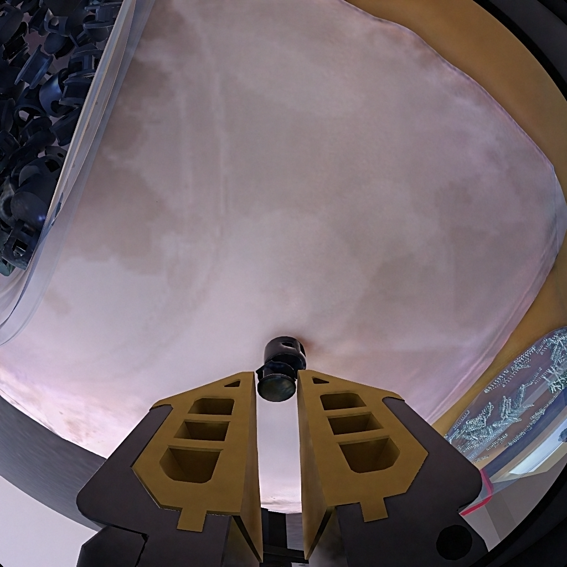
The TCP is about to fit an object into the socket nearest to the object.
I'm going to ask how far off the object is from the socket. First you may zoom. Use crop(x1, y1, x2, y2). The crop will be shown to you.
crop(220, 310, 330, 420)
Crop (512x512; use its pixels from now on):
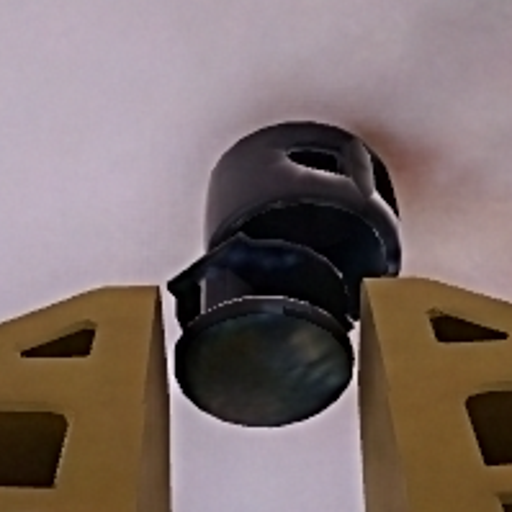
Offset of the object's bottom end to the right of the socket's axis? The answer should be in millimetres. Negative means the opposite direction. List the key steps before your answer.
Leading end at (261, 301), socket at (304, 268)
Gap along the axis ≈ 6.3 mm
Pushed straight in, it lands at (260, 248)
Its miss has a component of 42.8 px left
Scale that way ≈ 12.37 px/mm
Offset = 42.8 / 12.37 = 3.5 mm
Answer: -3.5
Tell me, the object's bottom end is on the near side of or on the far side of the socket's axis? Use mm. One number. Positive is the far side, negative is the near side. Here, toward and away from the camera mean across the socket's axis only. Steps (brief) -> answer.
Leading end at (261, 301), socket at (304, 268)
Gap along the axis ≈ 6.3 mm
Pushed straight in, it lands at (260, 248)
Its miss has a component of 22.3 px to the near side
Scale that way ≈ 9.22 px/mm
Offset = 22.3 / 9.22 = 2.4 mm
Answer: -2.4
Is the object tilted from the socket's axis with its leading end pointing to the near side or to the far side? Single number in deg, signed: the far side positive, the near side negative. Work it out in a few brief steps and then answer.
If it were straight, the object would be seen about 43° from end-on
It's seen about 44° from end-on
Its back end leans 44 - 43 = 1° to the far side, so its leading end points to the near side
Answer: -1
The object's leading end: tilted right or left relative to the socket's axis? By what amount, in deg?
0°
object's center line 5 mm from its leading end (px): (263, 347)
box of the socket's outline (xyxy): [222, 206, 384, 326]
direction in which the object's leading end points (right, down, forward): [-0.05, -0.42, 0.90]
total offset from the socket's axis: 4.2 mm
